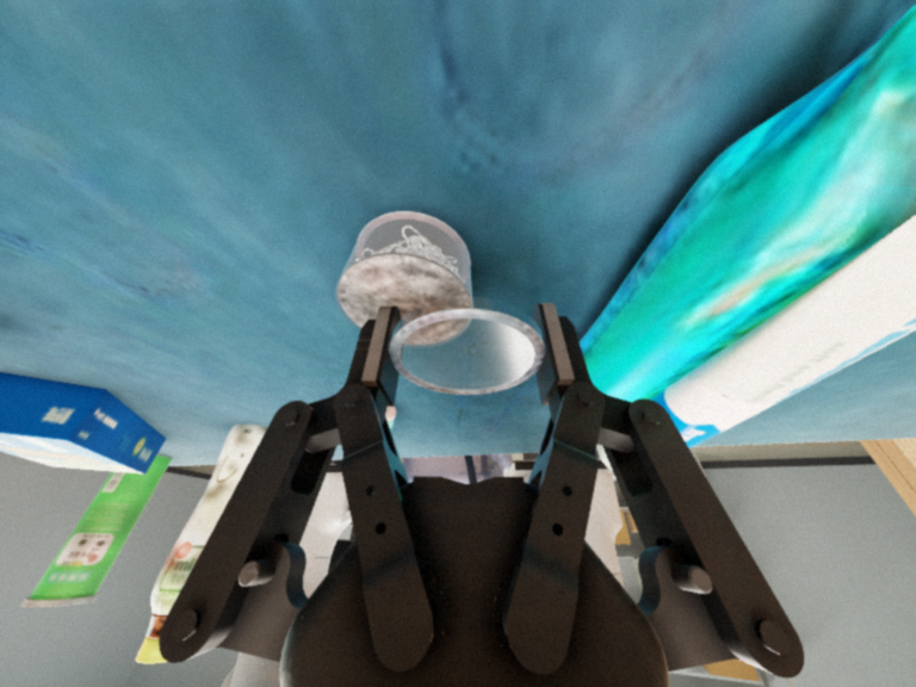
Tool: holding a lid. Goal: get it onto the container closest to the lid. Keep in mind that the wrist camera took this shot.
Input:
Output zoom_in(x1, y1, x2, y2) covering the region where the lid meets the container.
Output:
zoom_in(230, 30, 710, 510)
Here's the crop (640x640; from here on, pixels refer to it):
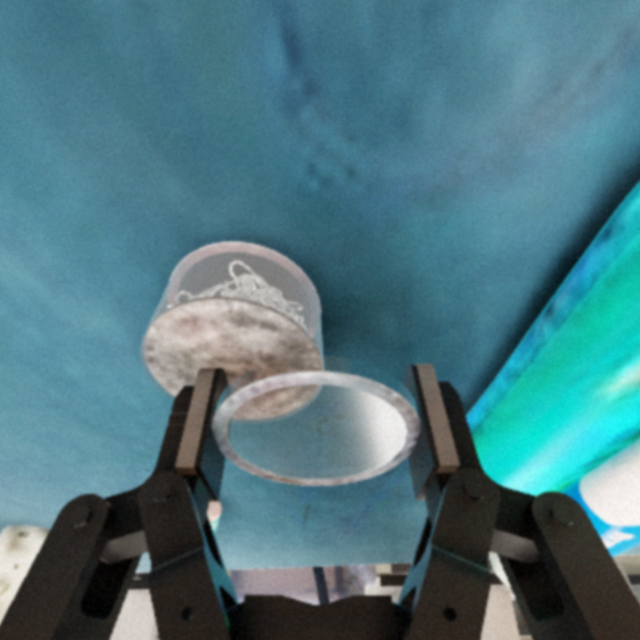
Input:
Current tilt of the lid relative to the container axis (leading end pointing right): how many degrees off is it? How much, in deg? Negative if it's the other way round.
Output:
0
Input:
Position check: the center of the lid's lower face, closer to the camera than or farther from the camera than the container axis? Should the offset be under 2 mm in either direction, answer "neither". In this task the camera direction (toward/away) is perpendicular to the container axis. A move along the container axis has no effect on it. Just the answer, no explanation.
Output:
neither
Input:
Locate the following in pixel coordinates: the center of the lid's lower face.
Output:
(315, 425)
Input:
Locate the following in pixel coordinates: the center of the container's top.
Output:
(235, 370)
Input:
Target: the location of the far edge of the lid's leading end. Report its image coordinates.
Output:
(303, 470)
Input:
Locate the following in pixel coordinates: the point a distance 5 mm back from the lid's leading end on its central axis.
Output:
(315, 439)
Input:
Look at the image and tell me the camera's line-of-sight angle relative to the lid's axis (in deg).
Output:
56
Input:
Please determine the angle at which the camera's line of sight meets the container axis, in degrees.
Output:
50
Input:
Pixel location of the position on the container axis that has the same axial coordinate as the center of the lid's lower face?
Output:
(227, 416)
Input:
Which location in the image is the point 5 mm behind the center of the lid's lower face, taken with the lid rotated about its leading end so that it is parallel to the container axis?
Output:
(315, 439)
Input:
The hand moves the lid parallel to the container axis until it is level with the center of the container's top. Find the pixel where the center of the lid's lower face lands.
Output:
(316, 379)
